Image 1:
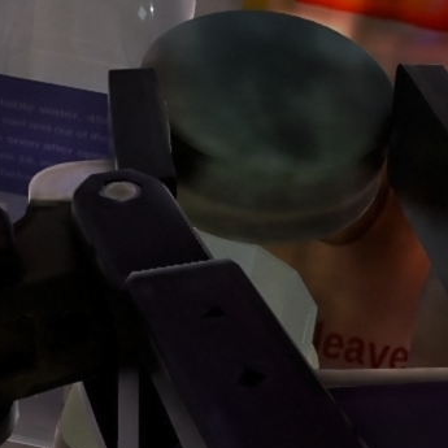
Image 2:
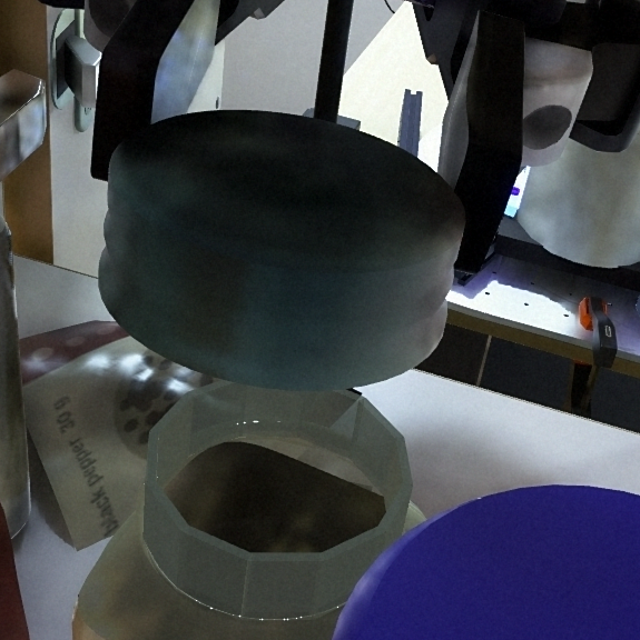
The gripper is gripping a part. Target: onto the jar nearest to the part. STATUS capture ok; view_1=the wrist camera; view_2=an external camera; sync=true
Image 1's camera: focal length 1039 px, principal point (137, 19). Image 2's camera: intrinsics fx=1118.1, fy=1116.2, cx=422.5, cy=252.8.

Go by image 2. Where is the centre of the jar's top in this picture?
(281, 458)
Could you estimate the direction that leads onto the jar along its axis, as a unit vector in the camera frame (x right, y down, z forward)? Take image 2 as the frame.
[-0.16, 0.82, 0.54]
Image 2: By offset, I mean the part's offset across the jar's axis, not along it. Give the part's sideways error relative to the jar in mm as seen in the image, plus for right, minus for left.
-3.4 mm
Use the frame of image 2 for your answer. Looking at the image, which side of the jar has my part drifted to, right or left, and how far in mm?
Left, 3.4 mm
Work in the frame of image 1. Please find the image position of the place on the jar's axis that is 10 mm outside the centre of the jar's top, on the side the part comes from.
(221, 257)
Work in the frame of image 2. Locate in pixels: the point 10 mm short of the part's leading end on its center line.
(289, 221)
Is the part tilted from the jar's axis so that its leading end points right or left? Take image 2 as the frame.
left
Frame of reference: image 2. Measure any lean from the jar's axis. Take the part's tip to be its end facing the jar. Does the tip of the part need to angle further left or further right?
Further right
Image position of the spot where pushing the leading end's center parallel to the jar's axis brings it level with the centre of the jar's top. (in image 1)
(228, 289)
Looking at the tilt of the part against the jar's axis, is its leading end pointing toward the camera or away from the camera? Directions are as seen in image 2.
toward
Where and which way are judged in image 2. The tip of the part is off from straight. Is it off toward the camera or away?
toward
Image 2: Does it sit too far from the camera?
No.
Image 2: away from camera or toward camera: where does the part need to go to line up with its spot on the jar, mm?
away from camera, 2.5 mm
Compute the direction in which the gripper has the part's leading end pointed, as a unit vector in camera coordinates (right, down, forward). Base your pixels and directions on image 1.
[-0.07, 0.83, 0.56]
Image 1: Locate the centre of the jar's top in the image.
(213, 299)
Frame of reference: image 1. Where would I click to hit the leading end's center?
(254, 151)
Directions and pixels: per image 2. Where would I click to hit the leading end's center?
(277, 290)
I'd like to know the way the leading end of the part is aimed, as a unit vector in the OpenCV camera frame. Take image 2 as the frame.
[-0.20, 0.87, 0.44]
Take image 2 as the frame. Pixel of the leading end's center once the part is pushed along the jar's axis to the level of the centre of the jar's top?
(256, 468)
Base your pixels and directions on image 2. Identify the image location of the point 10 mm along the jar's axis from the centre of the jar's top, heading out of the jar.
(288, 407)
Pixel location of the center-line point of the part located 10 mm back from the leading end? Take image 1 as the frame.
(262, 107)
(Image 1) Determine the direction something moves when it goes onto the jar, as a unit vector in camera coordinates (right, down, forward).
[-0.10, 0.88, 0.46]
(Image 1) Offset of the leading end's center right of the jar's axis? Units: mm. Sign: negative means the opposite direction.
2.4
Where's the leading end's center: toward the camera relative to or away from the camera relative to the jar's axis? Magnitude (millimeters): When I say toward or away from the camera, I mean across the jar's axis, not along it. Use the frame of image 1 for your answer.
3.4 mm away
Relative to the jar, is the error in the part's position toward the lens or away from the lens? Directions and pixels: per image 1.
Away from the lens
